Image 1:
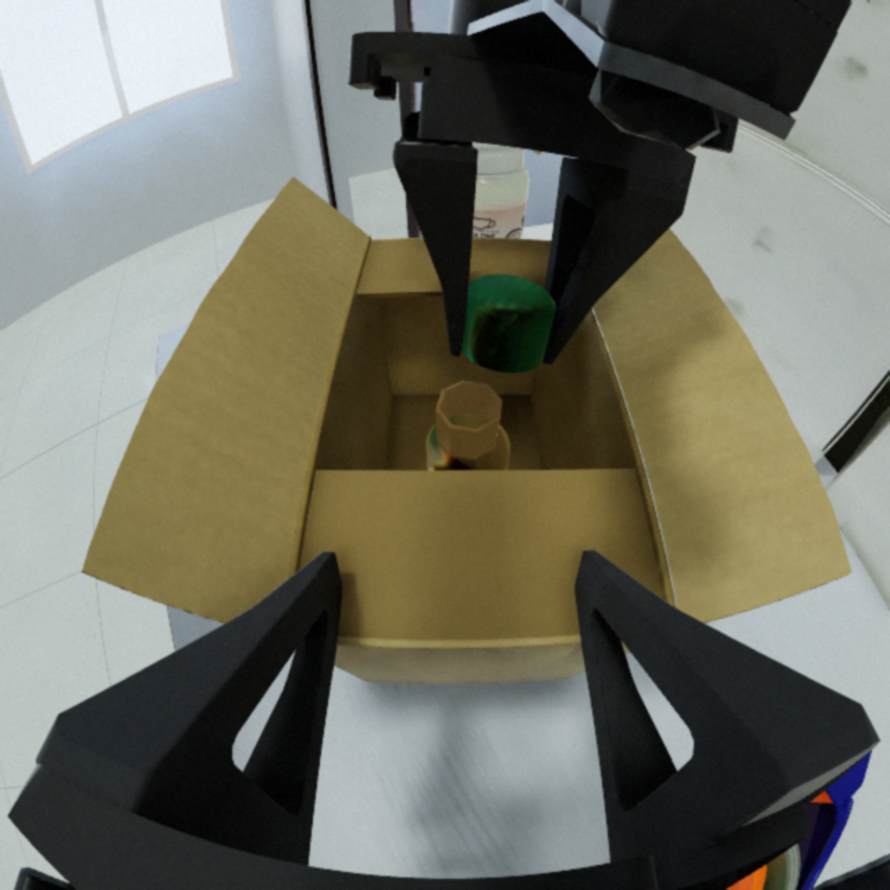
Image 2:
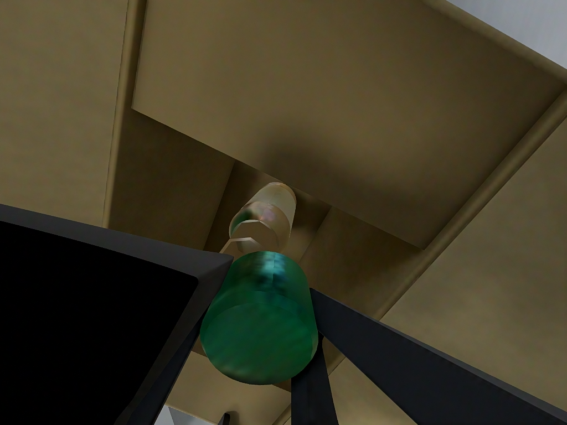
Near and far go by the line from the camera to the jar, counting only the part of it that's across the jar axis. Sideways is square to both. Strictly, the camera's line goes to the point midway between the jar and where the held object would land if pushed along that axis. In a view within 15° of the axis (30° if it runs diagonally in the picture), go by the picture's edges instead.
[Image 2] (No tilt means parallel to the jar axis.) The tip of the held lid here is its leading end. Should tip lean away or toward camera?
toward

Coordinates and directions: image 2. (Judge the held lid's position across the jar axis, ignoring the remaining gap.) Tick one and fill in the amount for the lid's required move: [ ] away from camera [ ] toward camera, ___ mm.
Away from camera, 8 mm

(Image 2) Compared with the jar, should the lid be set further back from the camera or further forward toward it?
Further back

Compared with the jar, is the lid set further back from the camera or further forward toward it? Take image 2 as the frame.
Further forward

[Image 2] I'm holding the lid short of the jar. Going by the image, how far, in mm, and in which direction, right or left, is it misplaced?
12 mm, right

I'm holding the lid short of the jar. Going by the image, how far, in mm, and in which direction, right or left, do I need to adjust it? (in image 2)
12 mm, left

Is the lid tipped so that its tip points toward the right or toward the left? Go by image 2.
Its tip points toward the left.

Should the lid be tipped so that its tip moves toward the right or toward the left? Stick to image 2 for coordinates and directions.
Its tip should move toward the right.
